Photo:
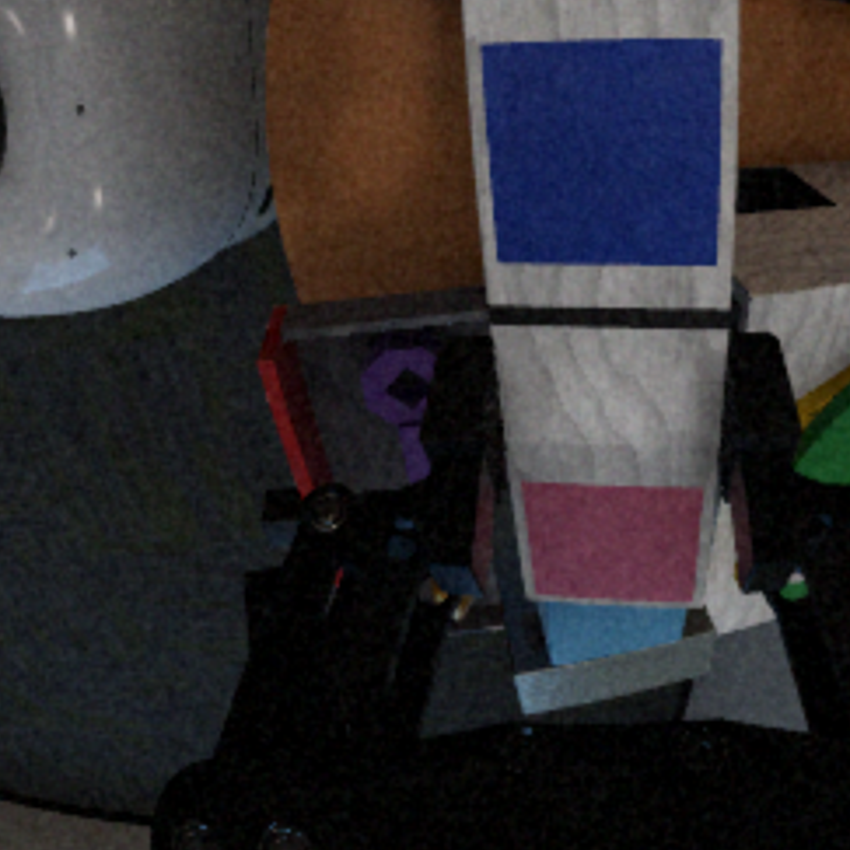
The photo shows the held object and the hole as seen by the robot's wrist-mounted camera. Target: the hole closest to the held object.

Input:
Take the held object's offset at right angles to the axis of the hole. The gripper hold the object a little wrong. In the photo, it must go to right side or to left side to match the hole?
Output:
Left side
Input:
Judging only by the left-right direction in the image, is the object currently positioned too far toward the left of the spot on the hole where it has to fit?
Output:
No
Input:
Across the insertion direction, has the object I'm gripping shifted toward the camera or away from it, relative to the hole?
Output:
It has shifted toward the camera.
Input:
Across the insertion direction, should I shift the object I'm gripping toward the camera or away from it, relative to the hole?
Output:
I should shift it away from the camera.
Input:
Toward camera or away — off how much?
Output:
20 mm toward the camera.
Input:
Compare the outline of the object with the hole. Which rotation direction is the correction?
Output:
Counterclockwise
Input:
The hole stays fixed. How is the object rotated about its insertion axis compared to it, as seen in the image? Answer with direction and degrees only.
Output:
clockwise 19 degrees
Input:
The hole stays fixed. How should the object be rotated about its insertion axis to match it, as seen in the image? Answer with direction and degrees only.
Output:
counterclockwise 19 degrees
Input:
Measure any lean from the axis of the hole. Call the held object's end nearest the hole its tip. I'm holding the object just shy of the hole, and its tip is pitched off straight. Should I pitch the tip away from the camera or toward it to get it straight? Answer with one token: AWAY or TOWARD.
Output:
AWAY
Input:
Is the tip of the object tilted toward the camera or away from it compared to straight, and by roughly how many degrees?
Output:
Toward the camera, 4°
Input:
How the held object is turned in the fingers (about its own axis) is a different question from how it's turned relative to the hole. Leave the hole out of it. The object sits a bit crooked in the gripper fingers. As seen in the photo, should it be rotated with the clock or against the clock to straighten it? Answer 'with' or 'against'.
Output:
against
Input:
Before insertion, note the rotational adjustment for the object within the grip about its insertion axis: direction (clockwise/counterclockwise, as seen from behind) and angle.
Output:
Counterclockwise, 5°
